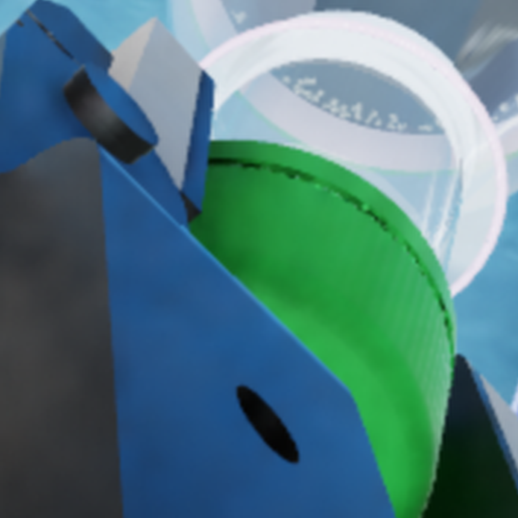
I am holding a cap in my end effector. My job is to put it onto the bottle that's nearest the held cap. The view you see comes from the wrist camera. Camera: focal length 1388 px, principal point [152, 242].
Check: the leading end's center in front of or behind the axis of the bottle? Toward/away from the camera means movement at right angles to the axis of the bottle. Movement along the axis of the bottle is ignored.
In front

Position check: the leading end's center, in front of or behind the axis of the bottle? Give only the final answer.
In front

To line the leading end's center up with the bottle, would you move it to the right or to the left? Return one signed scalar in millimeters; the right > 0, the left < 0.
1.6

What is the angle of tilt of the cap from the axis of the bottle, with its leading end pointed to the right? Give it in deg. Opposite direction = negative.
-1

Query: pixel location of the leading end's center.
[250, 322]

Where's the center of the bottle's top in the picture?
[290, 276]

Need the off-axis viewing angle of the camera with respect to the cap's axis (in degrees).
34

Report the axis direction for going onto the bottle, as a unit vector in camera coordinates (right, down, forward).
[0.27, -0.49, 0.82]

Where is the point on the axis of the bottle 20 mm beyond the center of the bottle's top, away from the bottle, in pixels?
[237, 418]

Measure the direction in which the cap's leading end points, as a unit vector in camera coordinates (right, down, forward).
[0.25, -0.47, 0.85]

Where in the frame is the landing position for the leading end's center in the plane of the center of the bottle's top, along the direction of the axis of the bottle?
[282, 242]
